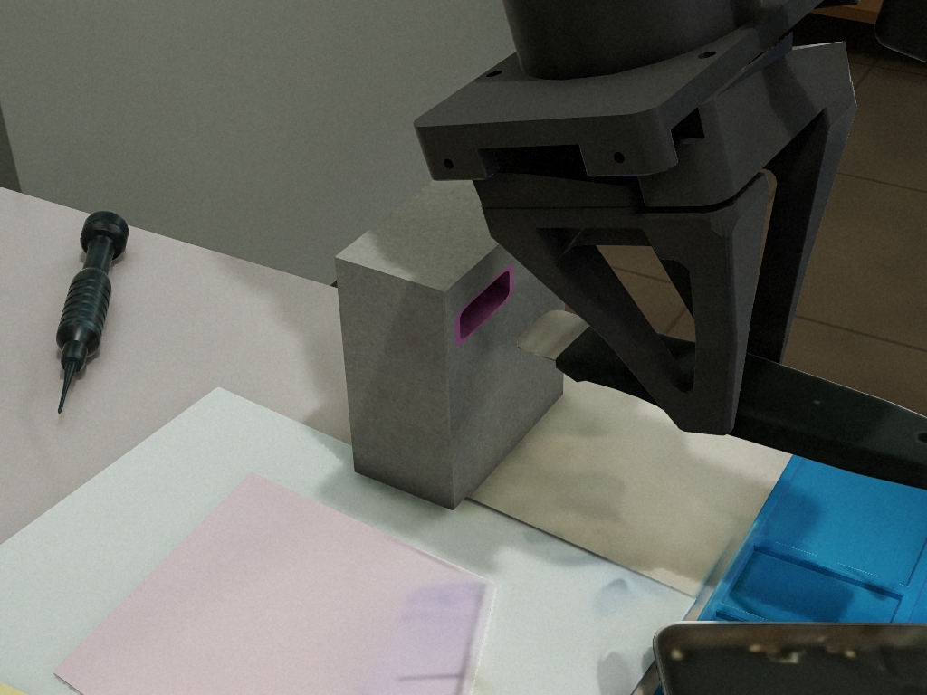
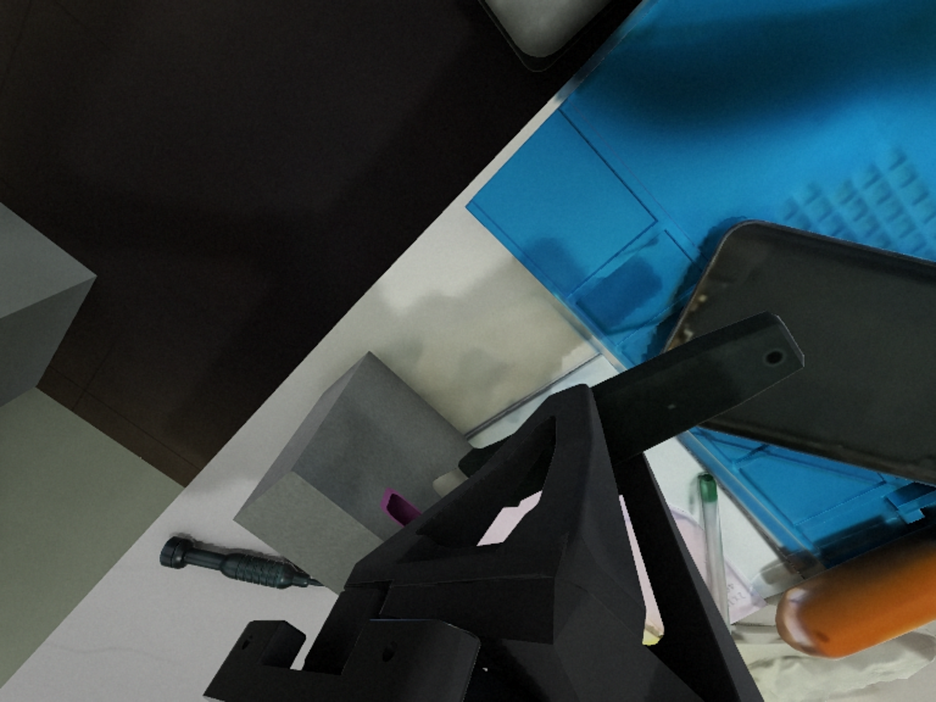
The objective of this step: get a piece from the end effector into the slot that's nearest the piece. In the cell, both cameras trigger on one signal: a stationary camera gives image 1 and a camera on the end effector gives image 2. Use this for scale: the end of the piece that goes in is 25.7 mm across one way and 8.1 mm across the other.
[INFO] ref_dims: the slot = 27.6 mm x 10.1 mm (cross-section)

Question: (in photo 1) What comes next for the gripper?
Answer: Swing the piece's back end 6° away from the viewer, pivoting on its leading end. Shift the piece 0.0019 m toward the top of the picture and 0.0008 m toward the viewer. Then guide it straight in.
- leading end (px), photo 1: (530, 326)
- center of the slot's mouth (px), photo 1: (485, 304)
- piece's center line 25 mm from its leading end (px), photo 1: (606, 350)
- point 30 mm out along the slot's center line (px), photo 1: (577, 333)
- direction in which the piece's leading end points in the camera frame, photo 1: [-0.80, -0.28, 0.53]
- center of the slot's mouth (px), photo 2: (416, 522)
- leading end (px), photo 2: (446, 501)
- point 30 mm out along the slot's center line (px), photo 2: (473, 485)
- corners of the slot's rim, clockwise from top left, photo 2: (392, 490), (444, 533), (440, 554), (385, 510)
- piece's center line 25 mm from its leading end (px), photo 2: (500, 475)
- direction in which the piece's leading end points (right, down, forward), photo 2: [-0.75, 0.48, 0.44]
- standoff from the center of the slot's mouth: 0.0153 m
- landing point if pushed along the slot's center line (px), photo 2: (418, 519)
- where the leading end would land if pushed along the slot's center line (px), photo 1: (484, 311)
